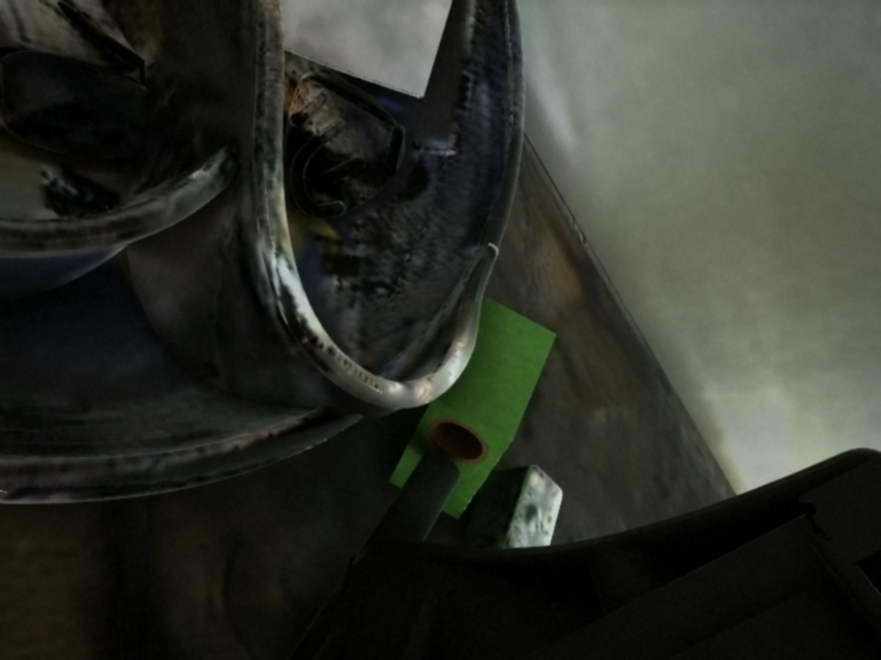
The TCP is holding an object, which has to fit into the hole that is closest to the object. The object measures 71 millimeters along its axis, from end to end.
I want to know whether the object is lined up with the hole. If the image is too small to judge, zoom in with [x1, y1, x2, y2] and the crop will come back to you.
[350, 390, 540, 580]
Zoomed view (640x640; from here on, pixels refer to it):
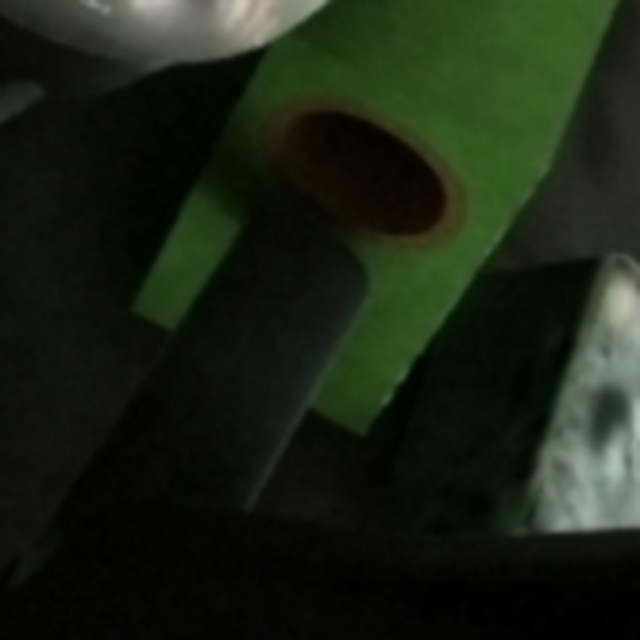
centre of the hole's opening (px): (362, 174)
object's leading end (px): (314, 248)
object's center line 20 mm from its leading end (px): (195, 443)
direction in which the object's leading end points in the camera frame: [0.45, -0.61, 0.66]
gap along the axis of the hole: 1.3 mm
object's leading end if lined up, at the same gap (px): (356, 186)
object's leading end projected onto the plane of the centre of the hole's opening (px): (320, 236)

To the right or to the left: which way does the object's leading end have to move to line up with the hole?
right

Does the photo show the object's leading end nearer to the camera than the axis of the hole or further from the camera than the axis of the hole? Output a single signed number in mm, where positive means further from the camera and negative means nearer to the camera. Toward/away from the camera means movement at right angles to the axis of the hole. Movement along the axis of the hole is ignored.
9.3

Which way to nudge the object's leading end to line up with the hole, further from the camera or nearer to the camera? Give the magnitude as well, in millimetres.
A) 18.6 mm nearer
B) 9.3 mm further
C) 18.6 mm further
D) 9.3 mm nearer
D

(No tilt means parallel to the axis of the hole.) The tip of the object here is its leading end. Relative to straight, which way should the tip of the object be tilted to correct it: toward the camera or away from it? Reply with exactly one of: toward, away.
away

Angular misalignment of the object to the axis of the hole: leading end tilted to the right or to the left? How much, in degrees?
right, 5°

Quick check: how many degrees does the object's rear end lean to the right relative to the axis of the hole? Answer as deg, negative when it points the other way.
-5
